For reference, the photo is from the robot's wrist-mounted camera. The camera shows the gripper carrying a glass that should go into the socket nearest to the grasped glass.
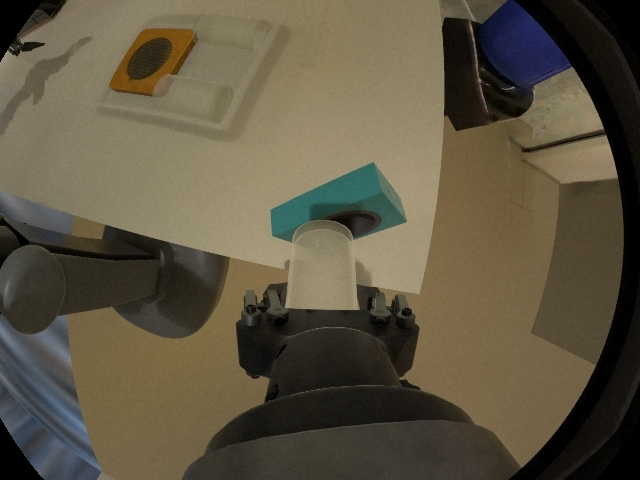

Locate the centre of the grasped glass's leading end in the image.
(323, 238)

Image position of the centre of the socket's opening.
(346, 226)

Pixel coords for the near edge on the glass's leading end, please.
(319, 218)

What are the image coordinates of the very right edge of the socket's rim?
(375, 222)

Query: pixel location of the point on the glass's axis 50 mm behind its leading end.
(322, 280)

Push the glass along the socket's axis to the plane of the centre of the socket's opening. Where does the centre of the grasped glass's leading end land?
(321, 229)

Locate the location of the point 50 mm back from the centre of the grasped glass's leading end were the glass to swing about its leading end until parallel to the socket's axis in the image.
(330, 285)

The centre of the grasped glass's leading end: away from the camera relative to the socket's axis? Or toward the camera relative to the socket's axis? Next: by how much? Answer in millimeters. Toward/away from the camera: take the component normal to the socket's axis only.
Hard to tell from this view: probably between 13 mm toward and 1 mm toward. A closer look or another angle would help.

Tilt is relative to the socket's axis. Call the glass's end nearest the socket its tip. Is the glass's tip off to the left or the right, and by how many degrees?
The right, 7°

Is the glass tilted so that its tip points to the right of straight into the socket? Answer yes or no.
yes

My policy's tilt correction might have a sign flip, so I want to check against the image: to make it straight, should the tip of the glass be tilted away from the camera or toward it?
The tip should be tilted toward the camera.

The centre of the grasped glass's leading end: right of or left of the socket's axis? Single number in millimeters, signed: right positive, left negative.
-27

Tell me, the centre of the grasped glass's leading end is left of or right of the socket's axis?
Left
